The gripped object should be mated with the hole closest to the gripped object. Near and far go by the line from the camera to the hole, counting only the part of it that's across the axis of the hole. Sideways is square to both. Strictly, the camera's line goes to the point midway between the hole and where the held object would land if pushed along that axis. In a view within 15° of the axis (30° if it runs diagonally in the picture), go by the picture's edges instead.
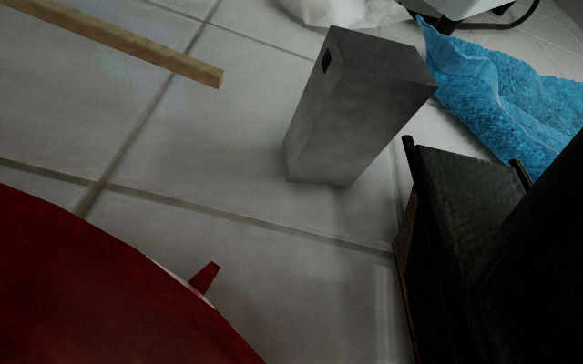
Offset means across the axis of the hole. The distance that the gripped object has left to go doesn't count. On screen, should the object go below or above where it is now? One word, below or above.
above
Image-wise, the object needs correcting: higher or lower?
Higher
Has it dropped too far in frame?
Yes
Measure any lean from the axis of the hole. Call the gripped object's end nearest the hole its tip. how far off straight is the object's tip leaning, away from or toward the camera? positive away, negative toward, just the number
-12°
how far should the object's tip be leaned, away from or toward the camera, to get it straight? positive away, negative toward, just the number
+12°
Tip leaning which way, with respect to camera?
Toward the camera.
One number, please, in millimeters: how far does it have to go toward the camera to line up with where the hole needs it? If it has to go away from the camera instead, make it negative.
-5 mm
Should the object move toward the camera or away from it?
away
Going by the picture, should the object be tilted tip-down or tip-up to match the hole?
tip-up
